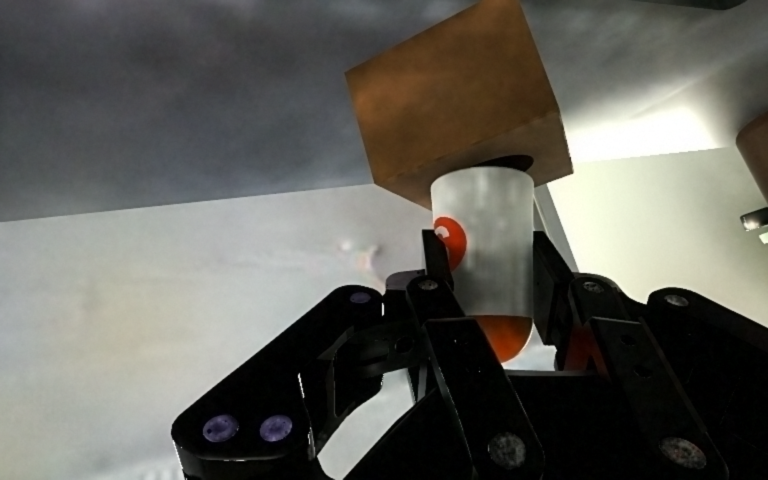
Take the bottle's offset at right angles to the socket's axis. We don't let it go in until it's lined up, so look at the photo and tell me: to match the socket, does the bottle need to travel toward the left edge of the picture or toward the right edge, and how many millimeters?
Toward the right edge, 2.0 mm
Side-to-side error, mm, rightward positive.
-2.0 mm
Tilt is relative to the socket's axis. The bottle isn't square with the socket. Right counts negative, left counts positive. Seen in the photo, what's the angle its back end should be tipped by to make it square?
-14.4°
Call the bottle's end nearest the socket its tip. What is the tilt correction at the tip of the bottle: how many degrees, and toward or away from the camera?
6.2° toward the camera
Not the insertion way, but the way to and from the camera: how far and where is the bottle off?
9.2 mm too close to the camera
